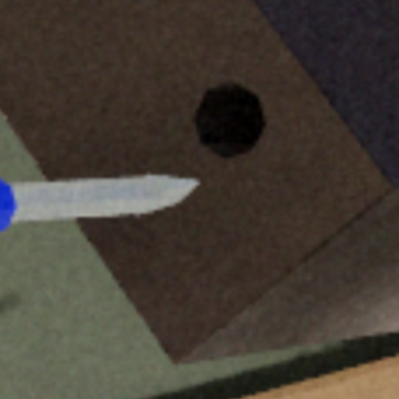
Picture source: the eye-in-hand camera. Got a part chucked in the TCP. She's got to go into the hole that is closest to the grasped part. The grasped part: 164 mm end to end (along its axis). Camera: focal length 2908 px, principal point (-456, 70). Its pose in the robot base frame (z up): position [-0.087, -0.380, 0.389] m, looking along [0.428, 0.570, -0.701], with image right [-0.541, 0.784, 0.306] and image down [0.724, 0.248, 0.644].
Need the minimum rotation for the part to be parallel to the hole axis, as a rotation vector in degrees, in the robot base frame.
[-4, -2, -5]
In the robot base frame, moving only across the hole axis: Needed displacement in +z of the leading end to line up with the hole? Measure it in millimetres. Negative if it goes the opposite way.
-6
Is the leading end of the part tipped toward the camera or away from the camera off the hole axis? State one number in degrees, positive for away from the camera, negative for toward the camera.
-7
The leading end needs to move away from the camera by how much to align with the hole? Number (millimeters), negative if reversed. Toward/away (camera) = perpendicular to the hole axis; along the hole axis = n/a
4
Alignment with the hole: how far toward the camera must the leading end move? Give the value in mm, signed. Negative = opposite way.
-4
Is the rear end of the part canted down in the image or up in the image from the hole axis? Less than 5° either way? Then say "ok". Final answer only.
ok
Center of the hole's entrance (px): (229, 120)
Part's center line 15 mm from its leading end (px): (84, 198)
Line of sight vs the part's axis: 33°
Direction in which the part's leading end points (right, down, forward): [0.71, -0.01, 0.70]
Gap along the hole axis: 15 mm
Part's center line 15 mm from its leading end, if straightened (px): (103, 196)
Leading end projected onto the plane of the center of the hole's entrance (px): (269, 187)
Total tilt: 7°
